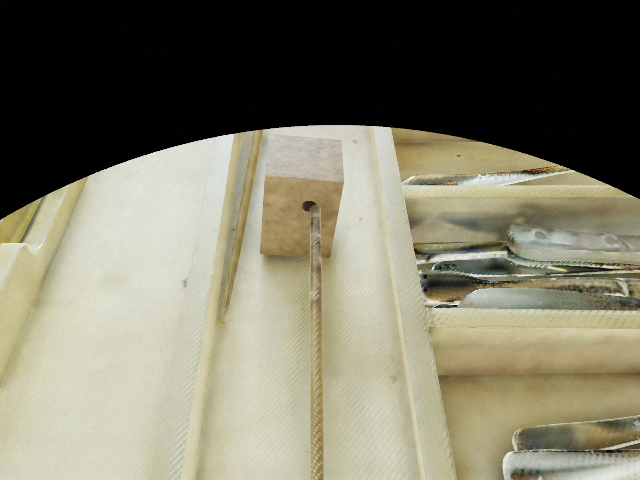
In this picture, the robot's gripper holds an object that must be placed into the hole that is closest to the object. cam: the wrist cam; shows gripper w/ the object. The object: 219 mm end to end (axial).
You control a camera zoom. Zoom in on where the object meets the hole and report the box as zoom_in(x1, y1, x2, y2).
zoom_in(250, 160, 350, 260)
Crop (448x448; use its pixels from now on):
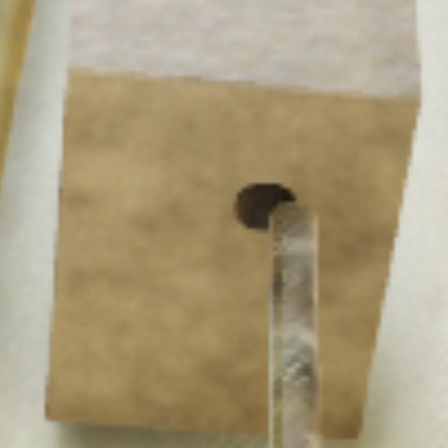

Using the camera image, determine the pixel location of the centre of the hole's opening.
[265, 207]

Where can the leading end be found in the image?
[292, 216]

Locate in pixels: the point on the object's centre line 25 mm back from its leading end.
[293, 373]

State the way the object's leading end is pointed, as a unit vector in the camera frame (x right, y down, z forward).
[-0.01, -0.69, 0.72]

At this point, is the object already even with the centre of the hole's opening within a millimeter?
no

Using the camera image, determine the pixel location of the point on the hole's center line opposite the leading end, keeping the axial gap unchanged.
[265, 248]

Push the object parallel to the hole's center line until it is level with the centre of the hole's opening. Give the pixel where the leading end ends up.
[292, 175]

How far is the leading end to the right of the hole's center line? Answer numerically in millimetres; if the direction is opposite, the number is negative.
3

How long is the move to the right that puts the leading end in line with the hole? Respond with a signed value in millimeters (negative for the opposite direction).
-3

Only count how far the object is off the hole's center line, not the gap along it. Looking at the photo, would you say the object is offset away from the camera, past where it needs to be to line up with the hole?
No

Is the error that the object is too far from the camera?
No

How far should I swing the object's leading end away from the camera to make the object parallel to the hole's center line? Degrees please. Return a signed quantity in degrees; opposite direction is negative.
-1
